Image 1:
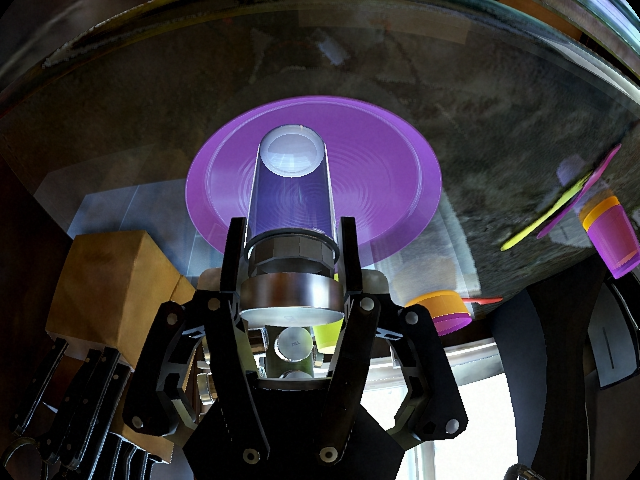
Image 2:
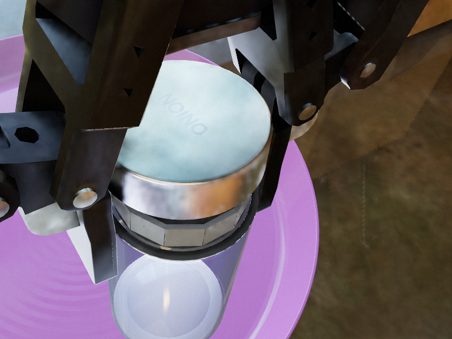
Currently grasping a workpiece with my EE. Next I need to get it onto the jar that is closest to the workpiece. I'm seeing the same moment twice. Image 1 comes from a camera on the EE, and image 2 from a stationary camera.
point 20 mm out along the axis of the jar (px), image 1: (292, 322)
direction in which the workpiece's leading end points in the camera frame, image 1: [-0.03, -0.89, 0.46]
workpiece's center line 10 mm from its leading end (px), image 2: (182, 123)
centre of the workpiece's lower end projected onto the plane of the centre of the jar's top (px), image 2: (180, 162)
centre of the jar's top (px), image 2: (182, 167)
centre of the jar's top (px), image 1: (291, 278)
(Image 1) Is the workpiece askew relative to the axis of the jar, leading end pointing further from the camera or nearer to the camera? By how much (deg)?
nearer, 7°
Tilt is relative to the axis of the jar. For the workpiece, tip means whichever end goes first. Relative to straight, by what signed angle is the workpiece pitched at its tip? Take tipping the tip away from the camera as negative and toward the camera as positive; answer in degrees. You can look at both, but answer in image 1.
+7°
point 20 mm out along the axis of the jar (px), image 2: (188, 118)
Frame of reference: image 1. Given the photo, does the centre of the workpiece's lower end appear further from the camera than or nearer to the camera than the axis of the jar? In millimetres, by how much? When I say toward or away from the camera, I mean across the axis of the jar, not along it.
further, 1.6 mm
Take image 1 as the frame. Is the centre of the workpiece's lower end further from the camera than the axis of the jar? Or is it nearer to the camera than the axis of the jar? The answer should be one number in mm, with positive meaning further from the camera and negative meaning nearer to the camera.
1.6
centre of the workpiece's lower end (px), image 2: (181, 151)
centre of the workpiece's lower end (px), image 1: (292, 290)
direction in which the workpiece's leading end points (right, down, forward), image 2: [-0.09, 0.66, 0.74]
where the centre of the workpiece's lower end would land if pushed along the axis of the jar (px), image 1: (291, 279)
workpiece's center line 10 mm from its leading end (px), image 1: (291, 313)
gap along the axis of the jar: 4.9 mm
